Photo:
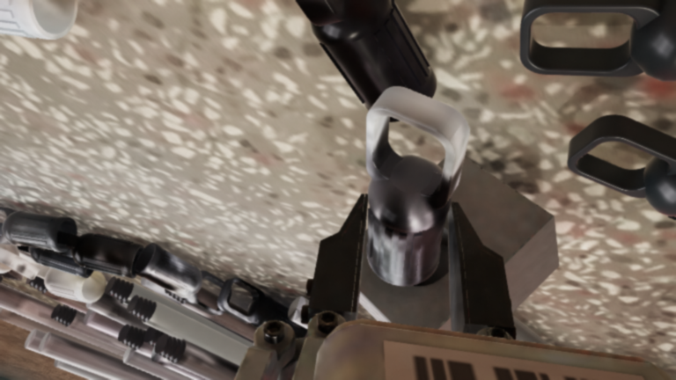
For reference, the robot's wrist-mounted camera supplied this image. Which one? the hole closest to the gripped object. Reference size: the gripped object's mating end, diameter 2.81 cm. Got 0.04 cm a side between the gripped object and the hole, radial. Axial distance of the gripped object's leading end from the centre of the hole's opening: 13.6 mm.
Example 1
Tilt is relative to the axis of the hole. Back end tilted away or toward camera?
toward
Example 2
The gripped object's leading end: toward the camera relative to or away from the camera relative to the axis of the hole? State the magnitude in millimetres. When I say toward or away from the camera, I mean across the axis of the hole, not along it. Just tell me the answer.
toward, 5.0 mm
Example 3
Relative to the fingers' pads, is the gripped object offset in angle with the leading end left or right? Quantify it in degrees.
right, 1°
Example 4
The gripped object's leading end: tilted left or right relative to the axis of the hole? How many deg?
left, 17°
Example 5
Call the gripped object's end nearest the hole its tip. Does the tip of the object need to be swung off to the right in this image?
Yes.
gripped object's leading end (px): [402, 254]
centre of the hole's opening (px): [421, 253]
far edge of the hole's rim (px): [407, 226]
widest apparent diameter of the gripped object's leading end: 73 px
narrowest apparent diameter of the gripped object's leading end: 63 px
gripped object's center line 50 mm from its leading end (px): [412, 176]
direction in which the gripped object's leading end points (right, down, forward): [0.03, 0.58, 0.82]
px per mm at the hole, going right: 2.5
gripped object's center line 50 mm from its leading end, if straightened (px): [364, 180]
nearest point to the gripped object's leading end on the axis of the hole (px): [413, 236]
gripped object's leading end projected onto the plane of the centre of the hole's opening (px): [411, 270]
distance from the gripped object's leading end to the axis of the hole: 8.3 mm
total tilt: 18°
